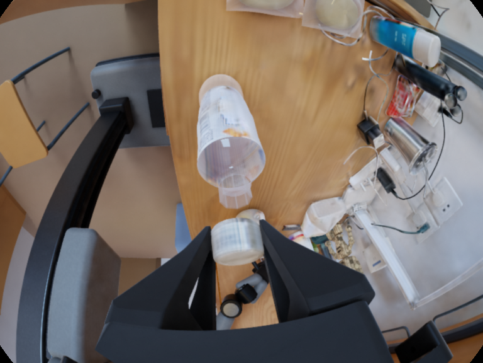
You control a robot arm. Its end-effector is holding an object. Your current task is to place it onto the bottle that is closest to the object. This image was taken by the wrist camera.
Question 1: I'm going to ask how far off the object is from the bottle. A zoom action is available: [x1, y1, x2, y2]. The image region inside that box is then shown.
[180, 150, 330, 300]
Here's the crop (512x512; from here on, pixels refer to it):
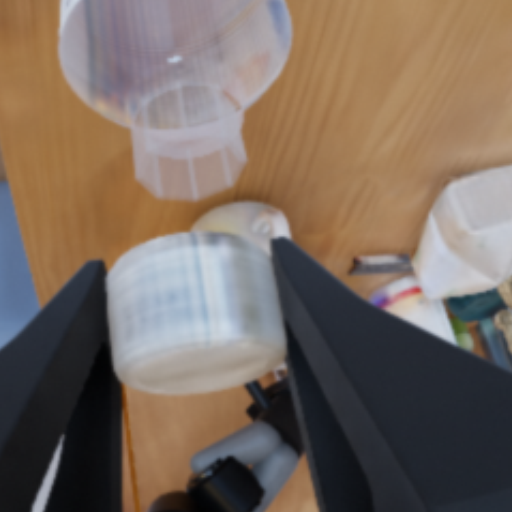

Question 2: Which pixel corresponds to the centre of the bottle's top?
[191, 170]

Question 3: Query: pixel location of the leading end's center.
[188, 267]

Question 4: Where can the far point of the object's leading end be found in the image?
[193, 299]

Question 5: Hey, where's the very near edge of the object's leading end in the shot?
[181, 229]

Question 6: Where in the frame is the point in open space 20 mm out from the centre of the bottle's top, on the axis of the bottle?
[204, 250]

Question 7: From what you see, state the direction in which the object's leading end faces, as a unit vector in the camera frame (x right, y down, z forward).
[-0.14, -0.75, 0.64]

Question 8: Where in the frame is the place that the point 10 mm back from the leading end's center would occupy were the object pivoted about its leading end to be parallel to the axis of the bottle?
[195, 319]

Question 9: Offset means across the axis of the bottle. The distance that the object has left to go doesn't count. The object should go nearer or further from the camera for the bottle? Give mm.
Further, 11.2 mm.

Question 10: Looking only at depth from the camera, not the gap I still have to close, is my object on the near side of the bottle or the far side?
It's on the near side.

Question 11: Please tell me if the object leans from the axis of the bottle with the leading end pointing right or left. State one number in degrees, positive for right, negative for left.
0.5

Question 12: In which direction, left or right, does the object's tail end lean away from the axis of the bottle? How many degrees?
0.5 deg left
